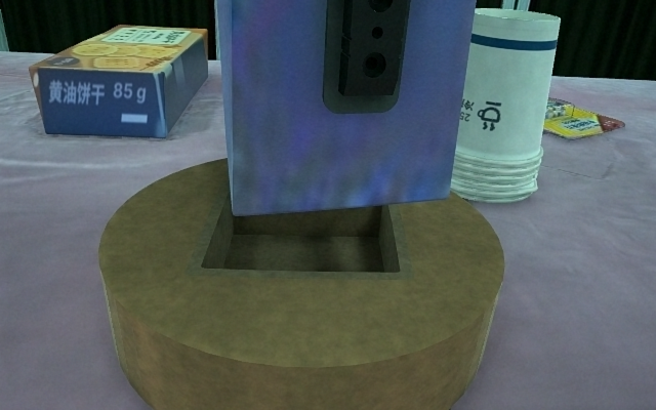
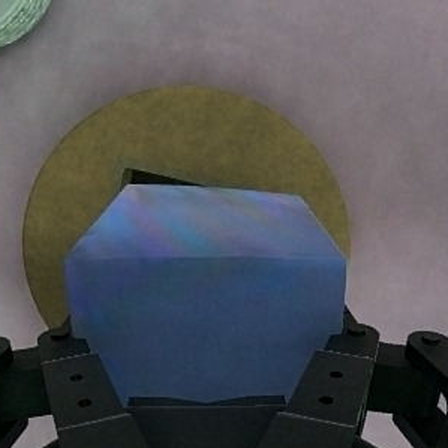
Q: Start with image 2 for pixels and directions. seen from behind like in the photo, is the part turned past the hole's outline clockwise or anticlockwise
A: anticlockwise
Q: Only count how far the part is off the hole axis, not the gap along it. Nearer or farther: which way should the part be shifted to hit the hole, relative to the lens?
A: Farther
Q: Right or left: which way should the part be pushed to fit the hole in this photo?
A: It should be pushed to the left.
